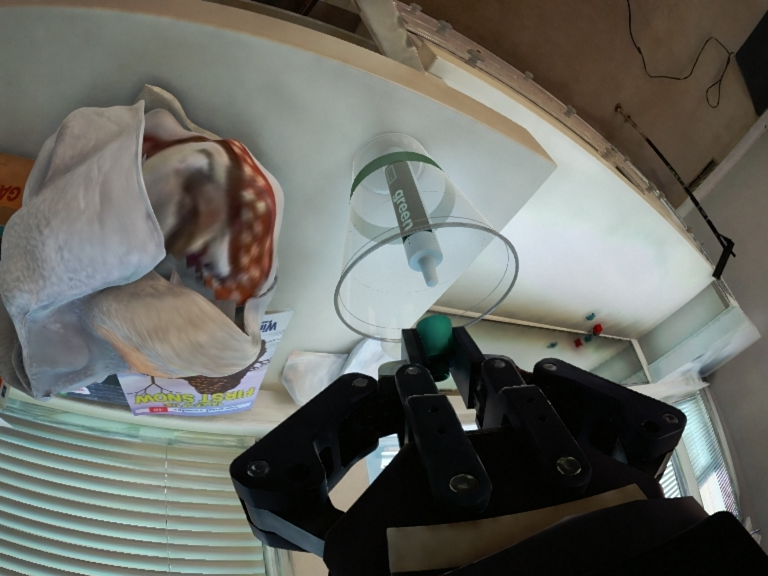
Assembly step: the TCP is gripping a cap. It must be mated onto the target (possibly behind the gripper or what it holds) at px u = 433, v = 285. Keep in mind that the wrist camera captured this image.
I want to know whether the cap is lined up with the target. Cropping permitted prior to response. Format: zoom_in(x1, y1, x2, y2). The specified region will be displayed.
zoom_in(350, 260, 500, 410)
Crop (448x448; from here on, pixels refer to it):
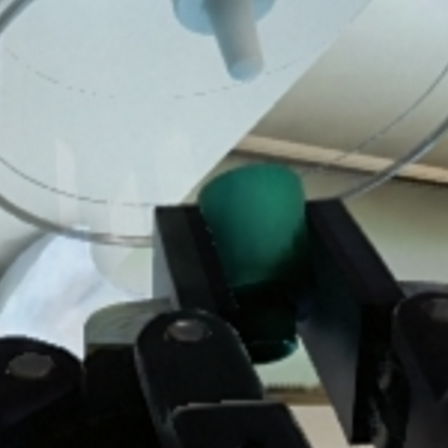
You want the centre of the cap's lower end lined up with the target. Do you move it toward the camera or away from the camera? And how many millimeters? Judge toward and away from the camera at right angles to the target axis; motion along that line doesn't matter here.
9.3 mm toward
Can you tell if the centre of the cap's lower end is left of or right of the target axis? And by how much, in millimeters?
5.2 mm left
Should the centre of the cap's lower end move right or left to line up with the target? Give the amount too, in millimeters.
5.2 mm right
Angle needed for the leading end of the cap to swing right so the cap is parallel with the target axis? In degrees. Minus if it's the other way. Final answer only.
-8
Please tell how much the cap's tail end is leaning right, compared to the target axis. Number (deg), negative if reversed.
-8
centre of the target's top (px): [249, 76]
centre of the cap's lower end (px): [248, 191]
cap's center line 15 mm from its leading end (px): [256, 276]
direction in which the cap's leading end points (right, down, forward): [-0.01, -0.80, 0.60]
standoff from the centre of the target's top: 14.7 mm
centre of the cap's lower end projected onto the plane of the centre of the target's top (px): [227, 116]
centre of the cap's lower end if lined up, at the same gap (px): [272, 153]
